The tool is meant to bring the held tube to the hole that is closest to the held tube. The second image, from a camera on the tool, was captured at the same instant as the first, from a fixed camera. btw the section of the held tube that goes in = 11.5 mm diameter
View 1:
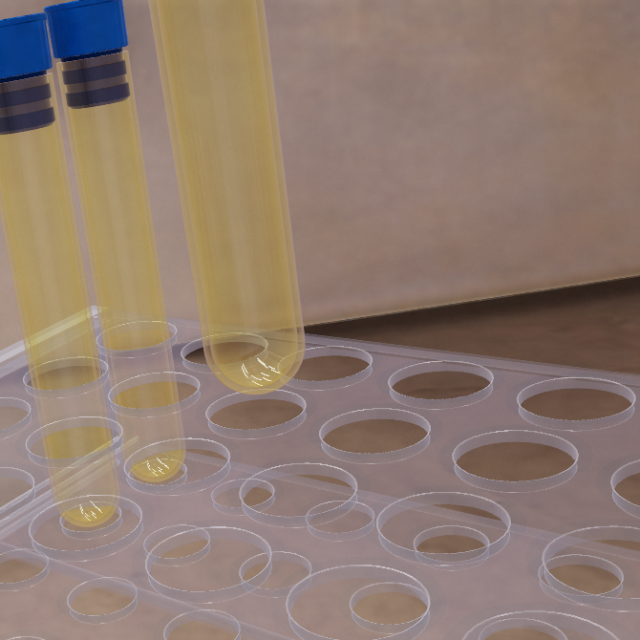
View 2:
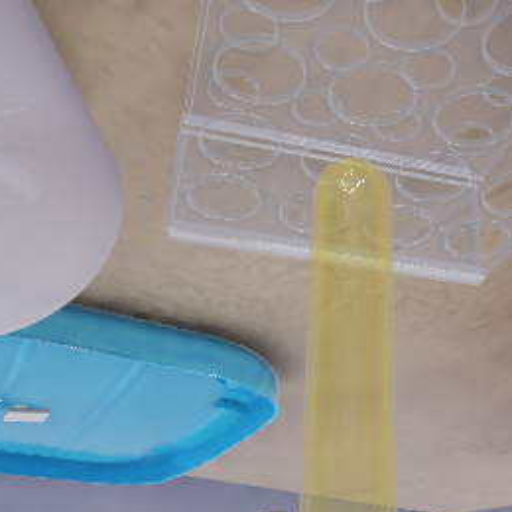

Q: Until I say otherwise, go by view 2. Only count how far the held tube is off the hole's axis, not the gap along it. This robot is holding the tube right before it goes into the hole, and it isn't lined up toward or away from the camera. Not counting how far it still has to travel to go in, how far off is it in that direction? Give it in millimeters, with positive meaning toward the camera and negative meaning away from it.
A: +2 mm
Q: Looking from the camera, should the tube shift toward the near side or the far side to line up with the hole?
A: Far side
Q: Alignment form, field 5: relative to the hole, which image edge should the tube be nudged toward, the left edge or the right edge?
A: Right edge
